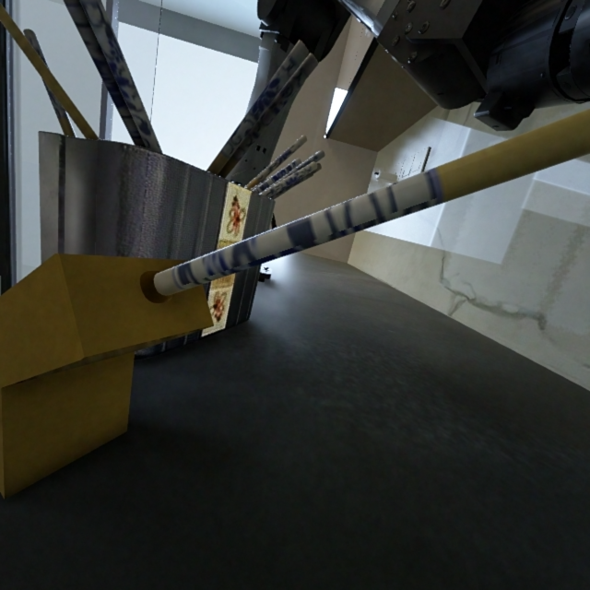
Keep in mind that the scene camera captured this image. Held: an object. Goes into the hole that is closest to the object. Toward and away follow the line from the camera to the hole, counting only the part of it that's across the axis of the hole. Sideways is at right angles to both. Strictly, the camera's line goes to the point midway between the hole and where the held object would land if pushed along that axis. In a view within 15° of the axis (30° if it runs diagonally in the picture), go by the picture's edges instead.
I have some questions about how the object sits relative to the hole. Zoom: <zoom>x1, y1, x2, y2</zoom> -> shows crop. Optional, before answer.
<zoom>110, 220, 240, 350</zoom>
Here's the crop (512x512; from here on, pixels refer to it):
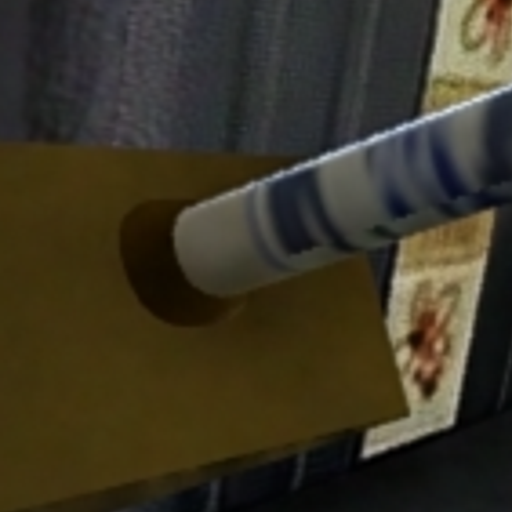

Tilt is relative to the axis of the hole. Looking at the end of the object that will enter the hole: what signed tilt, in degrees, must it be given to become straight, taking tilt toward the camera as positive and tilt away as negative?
-5°

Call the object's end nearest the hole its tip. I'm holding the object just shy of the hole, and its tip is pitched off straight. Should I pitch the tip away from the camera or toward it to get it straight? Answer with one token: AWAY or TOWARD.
AWAY

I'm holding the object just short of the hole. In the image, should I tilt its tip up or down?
Down

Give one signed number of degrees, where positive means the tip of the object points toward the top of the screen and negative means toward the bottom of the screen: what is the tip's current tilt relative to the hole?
4

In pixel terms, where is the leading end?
[208, 253]

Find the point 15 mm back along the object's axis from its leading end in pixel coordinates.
[376, 193]

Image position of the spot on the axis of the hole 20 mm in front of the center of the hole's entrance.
[383, 168]

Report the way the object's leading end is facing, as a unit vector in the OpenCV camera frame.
[-0.91, 0.25, 0.34]

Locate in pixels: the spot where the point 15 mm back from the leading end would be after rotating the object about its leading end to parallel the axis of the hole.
[356, 183]

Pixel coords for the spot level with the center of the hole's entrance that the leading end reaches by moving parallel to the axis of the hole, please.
[185, 264]
